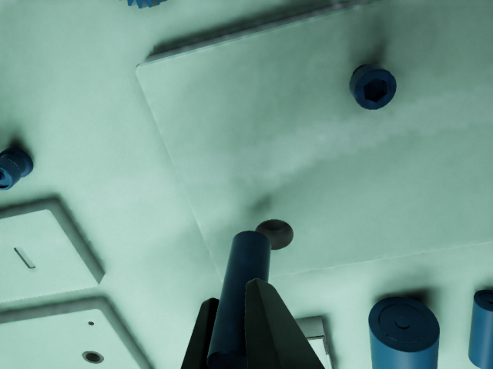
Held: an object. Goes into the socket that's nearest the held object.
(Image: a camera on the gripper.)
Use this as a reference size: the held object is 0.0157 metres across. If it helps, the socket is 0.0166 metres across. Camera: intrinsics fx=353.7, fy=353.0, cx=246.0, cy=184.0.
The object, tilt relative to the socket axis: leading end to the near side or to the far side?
Near side

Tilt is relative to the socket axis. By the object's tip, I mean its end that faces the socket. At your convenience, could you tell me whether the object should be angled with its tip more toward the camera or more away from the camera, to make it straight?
Away

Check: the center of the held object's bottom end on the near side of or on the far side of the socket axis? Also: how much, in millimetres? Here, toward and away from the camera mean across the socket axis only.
Near side, 5.5 mm

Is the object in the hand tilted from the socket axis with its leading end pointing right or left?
Right

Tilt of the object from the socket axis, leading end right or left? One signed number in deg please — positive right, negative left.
5

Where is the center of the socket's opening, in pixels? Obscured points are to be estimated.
(273, 235)

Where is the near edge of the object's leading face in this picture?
(251, 229)

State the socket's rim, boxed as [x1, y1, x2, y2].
[254, 219, 293, 249]

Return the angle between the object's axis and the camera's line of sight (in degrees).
46°

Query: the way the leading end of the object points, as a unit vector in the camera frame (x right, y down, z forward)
[0.12, -0.58, 0.81]

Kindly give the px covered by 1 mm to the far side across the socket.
1.8

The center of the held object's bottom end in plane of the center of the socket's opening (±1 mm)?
No

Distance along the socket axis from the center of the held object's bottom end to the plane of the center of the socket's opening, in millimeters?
12.6 mm

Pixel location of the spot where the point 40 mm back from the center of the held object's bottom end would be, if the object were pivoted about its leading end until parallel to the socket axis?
(248, 332)

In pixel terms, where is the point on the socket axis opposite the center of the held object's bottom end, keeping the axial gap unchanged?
(274, 254)

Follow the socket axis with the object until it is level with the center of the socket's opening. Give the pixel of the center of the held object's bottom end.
(252, 225)
